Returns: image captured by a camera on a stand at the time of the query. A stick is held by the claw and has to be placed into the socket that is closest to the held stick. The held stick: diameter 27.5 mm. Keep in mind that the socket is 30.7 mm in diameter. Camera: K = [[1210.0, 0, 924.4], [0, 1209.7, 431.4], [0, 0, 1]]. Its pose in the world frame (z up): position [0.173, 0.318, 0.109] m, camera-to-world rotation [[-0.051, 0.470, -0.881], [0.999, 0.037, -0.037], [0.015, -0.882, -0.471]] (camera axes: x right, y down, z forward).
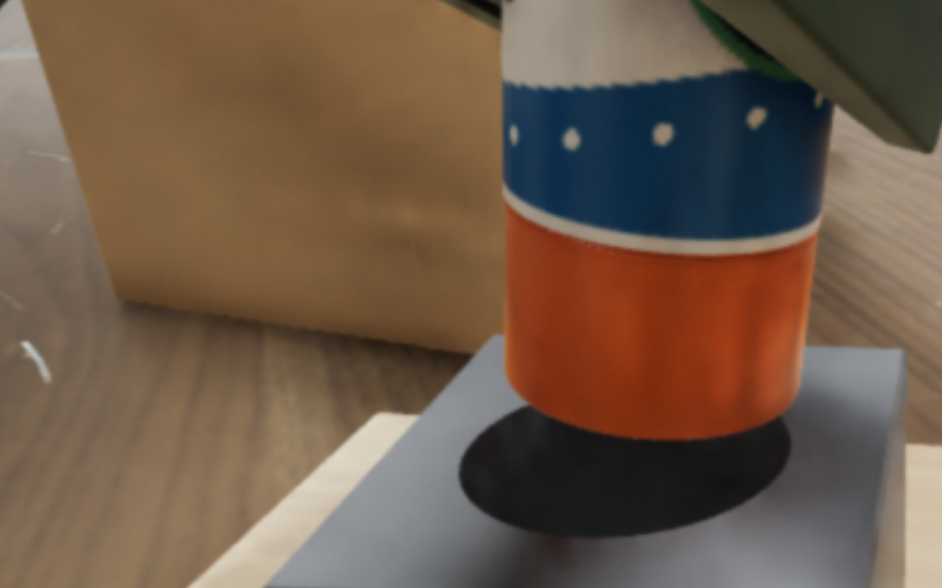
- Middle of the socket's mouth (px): [629, 449]
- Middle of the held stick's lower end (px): [656, 373]
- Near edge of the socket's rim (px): [636, 535]
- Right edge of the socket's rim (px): [789, 433]
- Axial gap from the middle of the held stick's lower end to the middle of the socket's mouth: 6 mm
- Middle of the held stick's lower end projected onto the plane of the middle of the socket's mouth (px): [661, 433]
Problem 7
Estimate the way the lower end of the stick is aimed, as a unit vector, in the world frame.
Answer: [0.03, -0.14, -0.99]
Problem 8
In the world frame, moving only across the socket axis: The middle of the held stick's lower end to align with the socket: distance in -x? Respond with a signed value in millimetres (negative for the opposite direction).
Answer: -4
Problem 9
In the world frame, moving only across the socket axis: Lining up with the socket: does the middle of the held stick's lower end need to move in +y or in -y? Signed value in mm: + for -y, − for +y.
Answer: 2
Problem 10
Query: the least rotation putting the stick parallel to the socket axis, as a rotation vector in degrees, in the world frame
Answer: [8, 2, 0]
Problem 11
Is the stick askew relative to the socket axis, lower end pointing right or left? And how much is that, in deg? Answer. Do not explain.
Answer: Left, 8.0°
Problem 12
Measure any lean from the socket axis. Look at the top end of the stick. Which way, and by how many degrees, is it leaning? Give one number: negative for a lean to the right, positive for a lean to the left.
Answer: -8.0°
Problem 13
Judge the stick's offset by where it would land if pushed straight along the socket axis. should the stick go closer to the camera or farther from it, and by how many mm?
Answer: closer to the camera, 3 mm
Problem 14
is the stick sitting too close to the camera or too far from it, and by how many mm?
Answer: too far from the camera, 3 mm
